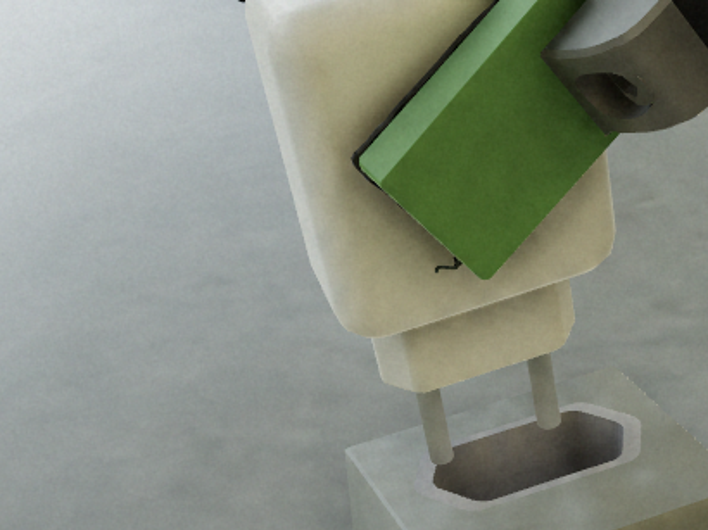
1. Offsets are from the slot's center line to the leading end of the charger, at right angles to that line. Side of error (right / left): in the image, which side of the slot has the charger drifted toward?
Left

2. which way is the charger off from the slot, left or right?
left

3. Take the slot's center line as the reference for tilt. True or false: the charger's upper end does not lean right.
true

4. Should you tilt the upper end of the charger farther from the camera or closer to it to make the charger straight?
farther

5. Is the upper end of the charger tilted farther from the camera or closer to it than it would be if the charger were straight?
closer

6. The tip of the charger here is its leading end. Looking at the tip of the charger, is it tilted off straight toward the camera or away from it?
Away
